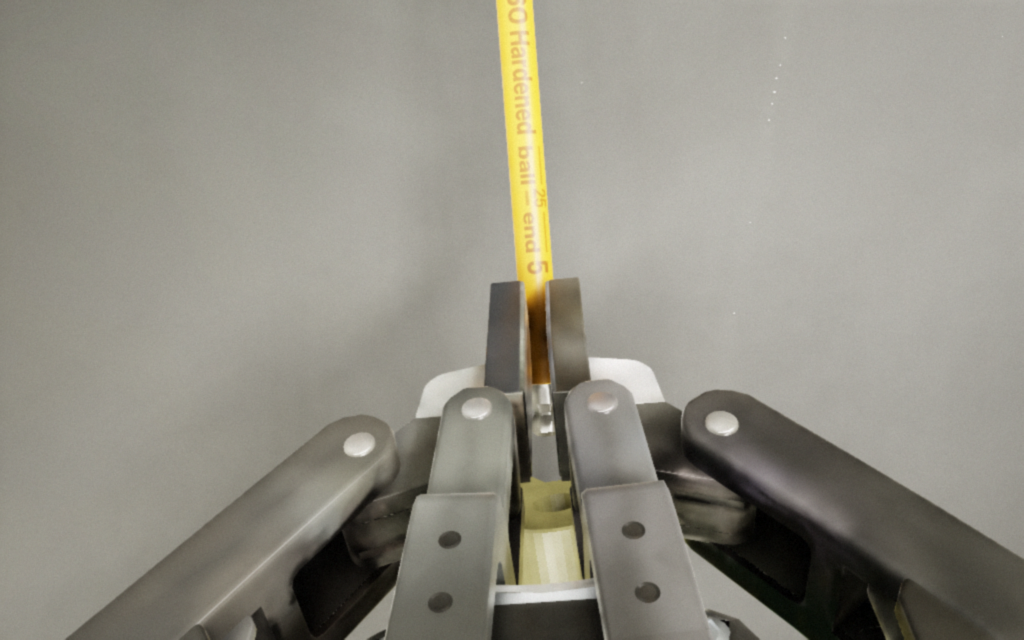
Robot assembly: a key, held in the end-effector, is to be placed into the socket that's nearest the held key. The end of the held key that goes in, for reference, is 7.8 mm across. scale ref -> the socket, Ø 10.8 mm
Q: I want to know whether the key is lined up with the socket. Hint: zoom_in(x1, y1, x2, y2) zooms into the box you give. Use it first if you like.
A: zoom_in(380, 270, 680, 570)
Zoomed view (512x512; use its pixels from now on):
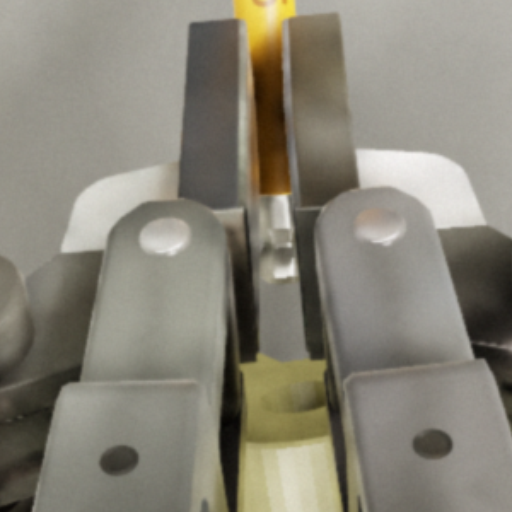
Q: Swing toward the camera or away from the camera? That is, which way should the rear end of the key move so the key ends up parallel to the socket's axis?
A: Toward
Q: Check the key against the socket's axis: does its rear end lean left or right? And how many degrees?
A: Right, 5°
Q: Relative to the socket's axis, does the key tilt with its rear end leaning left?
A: No
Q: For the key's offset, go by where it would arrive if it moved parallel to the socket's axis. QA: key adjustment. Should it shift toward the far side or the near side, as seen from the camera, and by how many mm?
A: Far side, 2.0 mm
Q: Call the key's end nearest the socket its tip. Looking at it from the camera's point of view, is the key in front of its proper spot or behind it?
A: front
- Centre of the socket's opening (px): (300,396)
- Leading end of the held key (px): (285,281)
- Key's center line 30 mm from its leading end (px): (266,43)
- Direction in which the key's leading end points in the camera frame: [0.08, 1.00, 0.03]
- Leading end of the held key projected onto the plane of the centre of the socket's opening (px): (304,401)
